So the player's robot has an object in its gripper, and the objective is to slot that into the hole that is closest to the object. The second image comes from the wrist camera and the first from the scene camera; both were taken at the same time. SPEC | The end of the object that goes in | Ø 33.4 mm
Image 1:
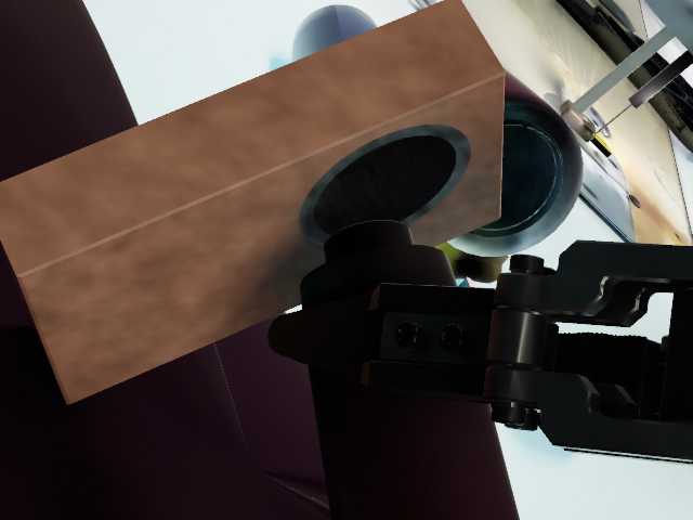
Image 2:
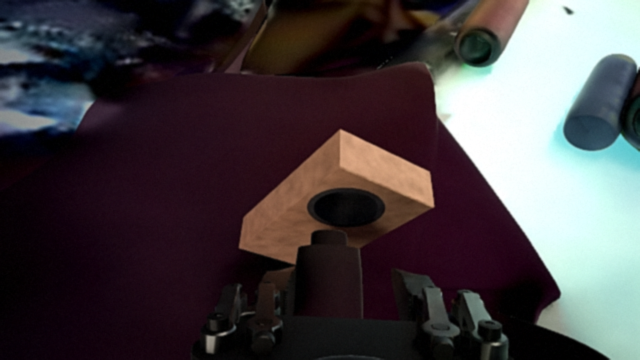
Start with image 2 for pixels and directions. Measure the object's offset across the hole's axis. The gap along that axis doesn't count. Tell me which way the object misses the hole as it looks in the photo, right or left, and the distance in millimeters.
Left, 9 millimeters

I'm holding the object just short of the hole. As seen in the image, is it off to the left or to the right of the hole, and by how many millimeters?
To the left, 9 mm

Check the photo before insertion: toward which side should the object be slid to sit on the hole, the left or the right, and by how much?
The right, 9 mm

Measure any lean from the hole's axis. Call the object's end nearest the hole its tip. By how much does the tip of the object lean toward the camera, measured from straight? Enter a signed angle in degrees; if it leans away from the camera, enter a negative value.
17°

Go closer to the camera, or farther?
Closer.

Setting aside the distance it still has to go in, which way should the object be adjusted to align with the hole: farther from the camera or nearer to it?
Nearer

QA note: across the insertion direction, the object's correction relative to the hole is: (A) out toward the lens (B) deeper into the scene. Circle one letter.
A
